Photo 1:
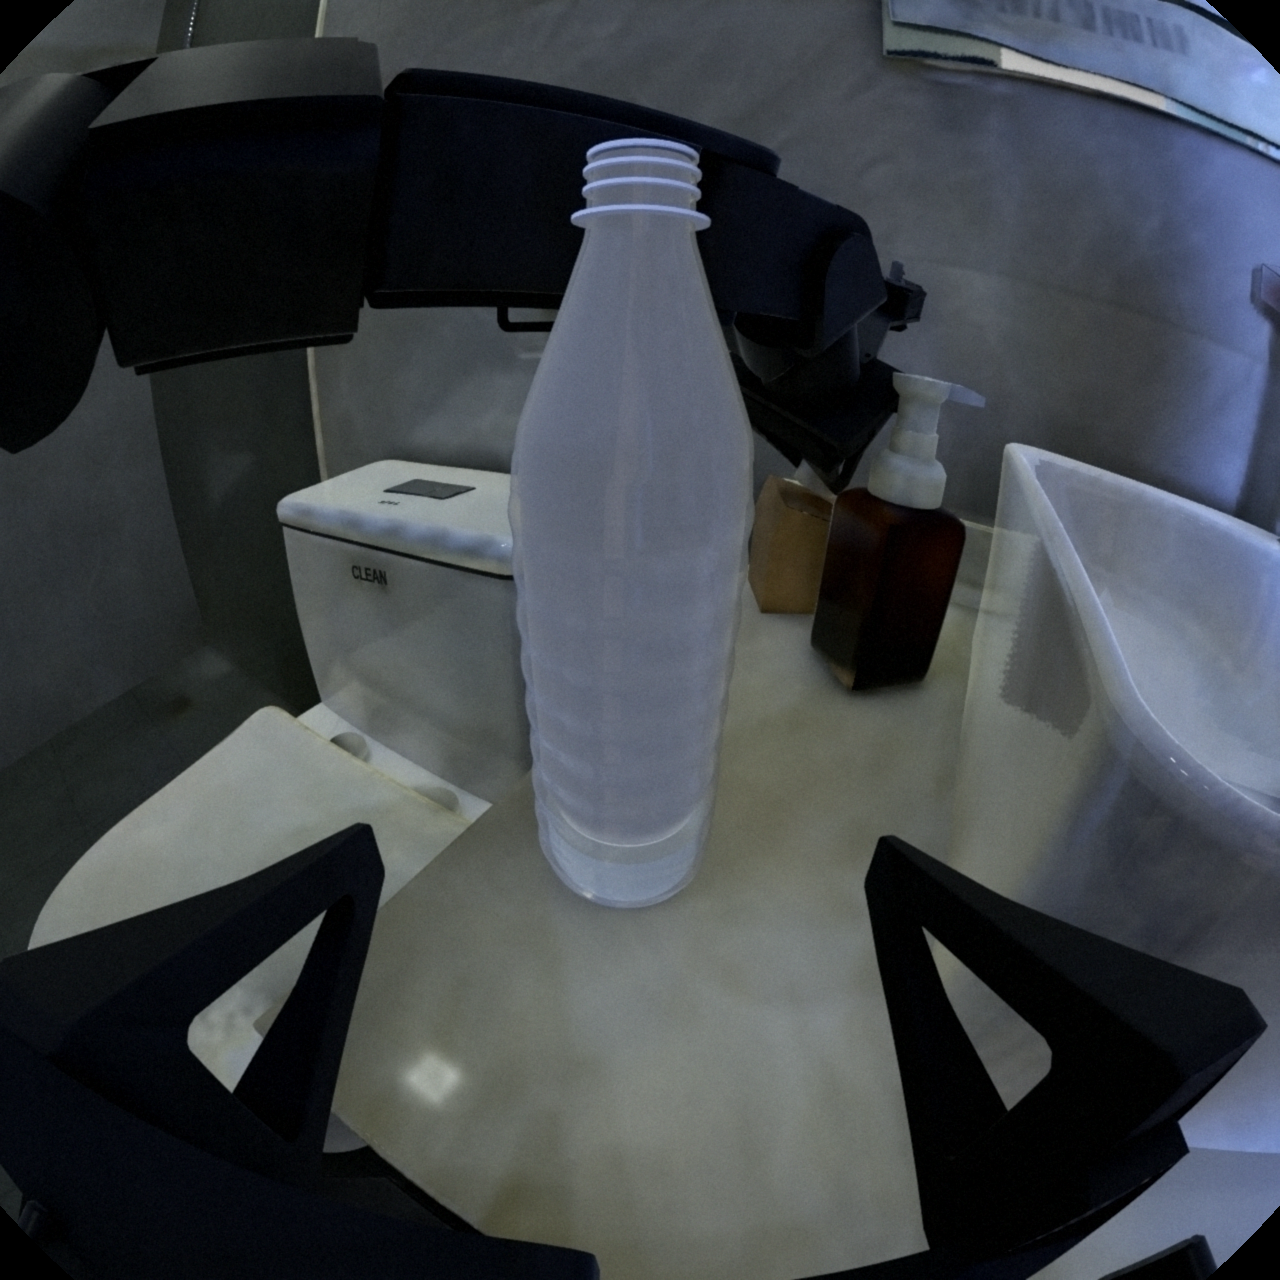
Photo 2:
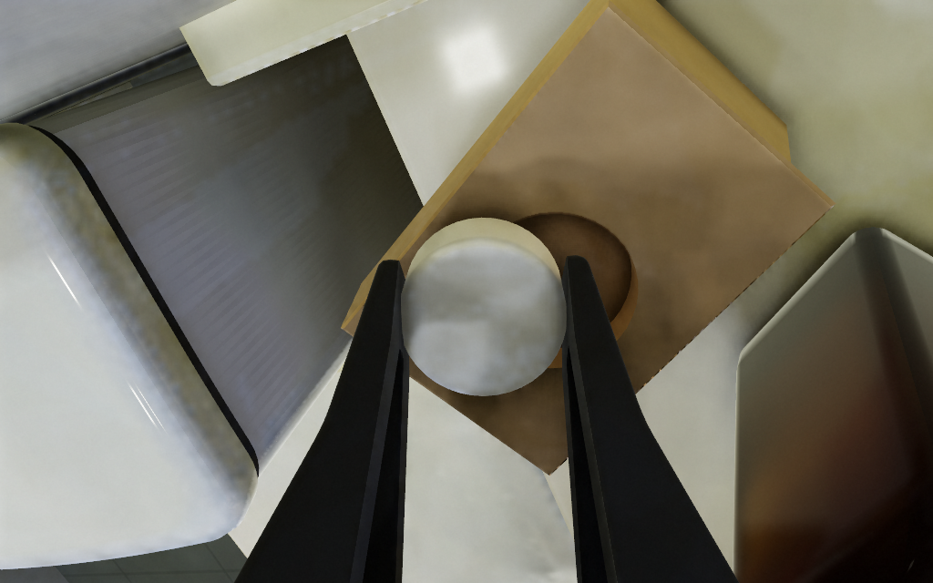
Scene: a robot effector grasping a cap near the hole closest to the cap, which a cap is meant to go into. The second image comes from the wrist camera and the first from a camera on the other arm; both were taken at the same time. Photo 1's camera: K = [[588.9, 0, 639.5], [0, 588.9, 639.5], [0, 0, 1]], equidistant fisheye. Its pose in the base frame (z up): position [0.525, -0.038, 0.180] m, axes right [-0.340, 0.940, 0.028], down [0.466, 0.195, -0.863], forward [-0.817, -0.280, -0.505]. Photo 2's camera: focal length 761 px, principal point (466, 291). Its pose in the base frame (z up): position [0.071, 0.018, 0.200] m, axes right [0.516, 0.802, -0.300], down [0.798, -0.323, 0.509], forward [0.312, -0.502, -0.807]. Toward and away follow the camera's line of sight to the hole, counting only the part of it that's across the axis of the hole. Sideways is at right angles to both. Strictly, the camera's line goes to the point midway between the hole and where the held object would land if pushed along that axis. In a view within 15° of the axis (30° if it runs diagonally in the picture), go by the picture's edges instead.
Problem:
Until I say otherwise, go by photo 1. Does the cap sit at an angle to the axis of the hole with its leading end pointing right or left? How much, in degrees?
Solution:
3° left

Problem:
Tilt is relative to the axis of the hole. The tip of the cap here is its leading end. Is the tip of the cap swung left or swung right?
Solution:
It's swung left.

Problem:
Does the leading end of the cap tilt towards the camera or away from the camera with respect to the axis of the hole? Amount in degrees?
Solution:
4° towards

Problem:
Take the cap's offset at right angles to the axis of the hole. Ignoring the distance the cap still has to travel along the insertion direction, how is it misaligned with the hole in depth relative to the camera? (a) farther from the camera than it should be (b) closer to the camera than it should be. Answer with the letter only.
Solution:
a

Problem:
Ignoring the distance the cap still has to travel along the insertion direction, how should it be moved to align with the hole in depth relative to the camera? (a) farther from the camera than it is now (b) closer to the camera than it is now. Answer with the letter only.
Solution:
b
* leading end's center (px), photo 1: (812, 487)
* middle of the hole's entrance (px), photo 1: (821, 504)
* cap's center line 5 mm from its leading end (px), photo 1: (816, 480)
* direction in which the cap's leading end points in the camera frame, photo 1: [-0.37, 0.77, 0.52]
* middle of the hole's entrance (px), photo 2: (552, 293)
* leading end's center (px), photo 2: (483, 294)
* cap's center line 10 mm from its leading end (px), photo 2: (482, 311)
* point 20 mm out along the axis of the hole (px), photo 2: (558, 337)
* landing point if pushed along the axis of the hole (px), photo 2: (484, 281)
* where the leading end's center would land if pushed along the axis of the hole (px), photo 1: (809, 494)

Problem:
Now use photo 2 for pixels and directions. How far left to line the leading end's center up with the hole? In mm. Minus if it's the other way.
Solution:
-13.6

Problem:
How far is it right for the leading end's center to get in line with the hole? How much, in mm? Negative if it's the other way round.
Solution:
13.6
